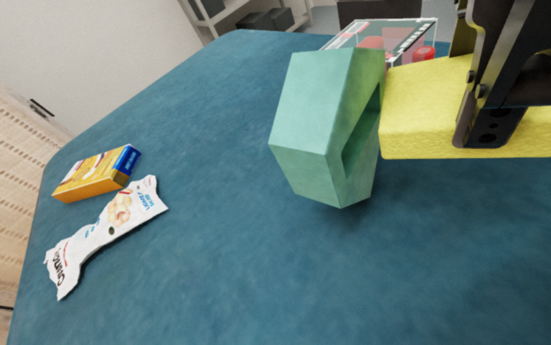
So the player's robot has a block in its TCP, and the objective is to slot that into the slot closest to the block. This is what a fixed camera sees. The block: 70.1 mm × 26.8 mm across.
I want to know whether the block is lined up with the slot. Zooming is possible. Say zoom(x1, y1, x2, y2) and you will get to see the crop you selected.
zoom(250, 0, 510, 260)
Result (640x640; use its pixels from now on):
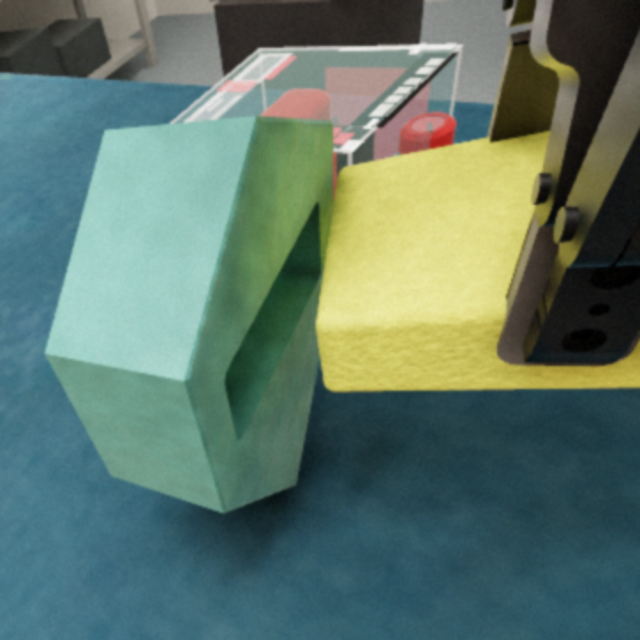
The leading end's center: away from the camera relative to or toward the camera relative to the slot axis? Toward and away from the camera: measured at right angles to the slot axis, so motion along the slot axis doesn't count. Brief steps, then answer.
Leading end at (331, 274), slot at (279, 318)
Gap along the axis ≈ 8.2 mm
Pushed straight in, it lands at (301, 272)
Its miss has a component of 13.6 px away from the camera
Scale that way ≈ 1.0 px/mm
Offset = 13.6 / 1.0 = 13.6 mm
Answer: away
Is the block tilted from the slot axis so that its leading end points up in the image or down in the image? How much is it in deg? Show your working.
Leading end at (331, 274)
30 mm back along its center line: (456, 259)
If it were straight, that would be at (453, 282)
The difference has a component of 23.6 px up in the image
At about 4.07 px/mm, that's 23.6 / 4.07 = 5.8 mm
Its back end leans asin(5.8 / 30) = 11° that way, so its leading end points down in the image
Answer: down, 11°
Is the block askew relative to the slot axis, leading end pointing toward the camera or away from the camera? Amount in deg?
toward, 6°
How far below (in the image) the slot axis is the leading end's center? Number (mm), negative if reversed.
-13.6
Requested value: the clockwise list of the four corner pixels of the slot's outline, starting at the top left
(319, 197), (321, 275), (238, 445), (223, 377)
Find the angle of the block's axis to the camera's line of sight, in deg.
83°
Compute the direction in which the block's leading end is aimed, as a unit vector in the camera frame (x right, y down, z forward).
[-0.85, -0.02, 0.53]
